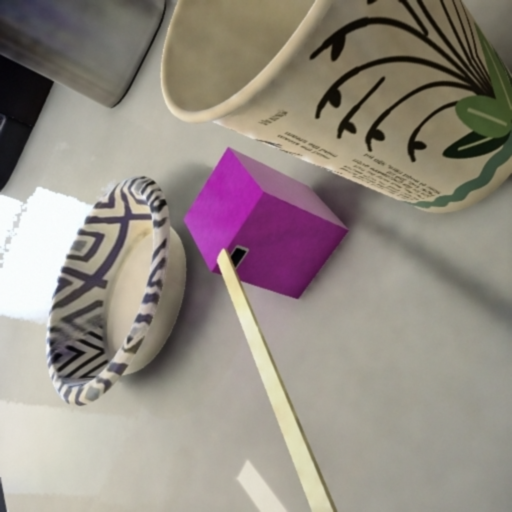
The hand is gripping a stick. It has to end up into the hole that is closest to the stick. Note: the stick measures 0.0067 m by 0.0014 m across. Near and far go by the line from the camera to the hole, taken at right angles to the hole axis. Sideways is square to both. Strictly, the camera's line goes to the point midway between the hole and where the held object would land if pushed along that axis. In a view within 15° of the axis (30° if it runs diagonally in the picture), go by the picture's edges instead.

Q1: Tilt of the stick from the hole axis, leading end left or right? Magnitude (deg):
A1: 4° right
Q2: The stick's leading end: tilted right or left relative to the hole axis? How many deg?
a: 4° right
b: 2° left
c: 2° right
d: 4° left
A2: a
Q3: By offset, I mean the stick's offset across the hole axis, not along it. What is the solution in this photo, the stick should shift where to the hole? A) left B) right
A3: B
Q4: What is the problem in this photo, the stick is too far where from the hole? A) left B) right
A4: A
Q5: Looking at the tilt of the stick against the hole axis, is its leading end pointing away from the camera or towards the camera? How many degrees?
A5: 7° away
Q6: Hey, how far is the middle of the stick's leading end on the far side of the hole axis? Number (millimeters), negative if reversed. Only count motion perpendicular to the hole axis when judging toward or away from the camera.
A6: -9.2
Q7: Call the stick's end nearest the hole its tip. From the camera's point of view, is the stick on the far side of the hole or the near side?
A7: The near side
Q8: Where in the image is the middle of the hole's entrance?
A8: (235, 259)
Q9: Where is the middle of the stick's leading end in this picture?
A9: (221, 253)
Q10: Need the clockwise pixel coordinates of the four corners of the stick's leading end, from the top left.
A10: (223, 246), (226, 247), (219, 260), (216, 259)
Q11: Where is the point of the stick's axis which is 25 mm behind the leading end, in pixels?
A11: (234, 287)
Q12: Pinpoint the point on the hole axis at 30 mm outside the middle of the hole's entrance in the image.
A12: (261, 303)
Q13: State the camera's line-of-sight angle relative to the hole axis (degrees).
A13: 41
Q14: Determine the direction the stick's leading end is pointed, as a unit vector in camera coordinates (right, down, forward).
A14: [-0.25, -0.51, 0.82]
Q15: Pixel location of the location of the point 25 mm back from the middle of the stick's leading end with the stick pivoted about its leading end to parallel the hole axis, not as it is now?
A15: (242, 290)
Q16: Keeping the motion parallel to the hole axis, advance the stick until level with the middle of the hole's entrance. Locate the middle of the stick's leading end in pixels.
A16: (219, 249)
